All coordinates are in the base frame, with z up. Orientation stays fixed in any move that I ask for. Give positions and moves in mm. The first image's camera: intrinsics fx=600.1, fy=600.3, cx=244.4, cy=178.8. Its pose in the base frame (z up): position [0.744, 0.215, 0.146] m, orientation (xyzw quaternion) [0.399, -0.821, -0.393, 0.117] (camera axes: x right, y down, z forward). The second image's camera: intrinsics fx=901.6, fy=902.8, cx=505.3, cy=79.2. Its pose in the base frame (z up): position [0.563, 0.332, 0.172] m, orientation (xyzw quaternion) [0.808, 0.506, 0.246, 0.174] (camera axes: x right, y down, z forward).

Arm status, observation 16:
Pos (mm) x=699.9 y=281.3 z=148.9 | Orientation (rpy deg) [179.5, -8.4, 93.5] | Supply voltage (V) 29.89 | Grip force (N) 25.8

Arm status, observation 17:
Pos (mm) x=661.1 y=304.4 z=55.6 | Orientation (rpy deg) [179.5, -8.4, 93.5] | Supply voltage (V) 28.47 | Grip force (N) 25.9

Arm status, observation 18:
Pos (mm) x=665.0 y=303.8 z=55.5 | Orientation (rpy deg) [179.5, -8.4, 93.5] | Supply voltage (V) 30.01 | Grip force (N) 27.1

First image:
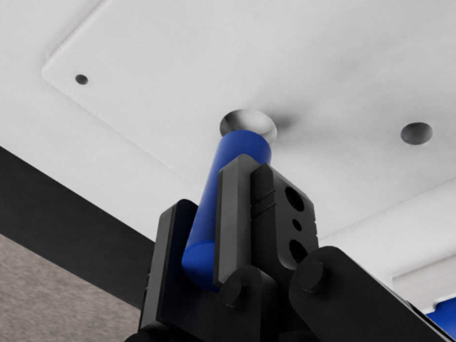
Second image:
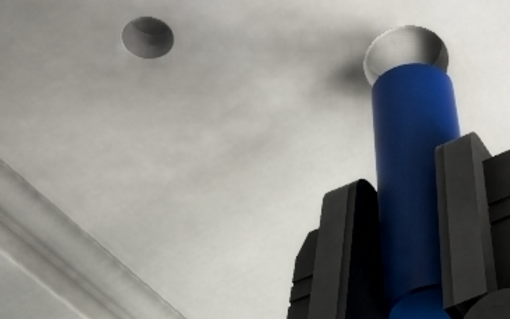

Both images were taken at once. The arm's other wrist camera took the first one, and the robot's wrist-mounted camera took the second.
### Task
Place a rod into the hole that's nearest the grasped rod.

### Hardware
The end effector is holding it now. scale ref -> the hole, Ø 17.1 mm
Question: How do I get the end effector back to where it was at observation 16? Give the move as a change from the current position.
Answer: x=34.9 y=-22.5 z=93.4
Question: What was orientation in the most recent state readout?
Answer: [179.5, -8.4, 93.5]
